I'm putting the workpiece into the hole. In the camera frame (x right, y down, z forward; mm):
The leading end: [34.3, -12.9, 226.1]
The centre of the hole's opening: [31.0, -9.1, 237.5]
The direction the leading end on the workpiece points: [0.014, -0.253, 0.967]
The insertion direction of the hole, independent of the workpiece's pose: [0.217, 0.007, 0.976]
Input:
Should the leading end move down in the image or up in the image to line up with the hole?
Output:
down
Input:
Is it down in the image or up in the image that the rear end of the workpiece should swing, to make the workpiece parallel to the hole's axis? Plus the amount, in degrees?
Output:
up, 15°
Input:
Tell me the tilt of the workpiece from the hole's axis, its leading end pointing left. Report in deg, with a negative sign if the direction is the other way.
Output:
11
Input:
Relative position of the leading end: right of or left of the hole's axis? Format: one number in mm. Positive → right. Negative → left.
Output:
5.7
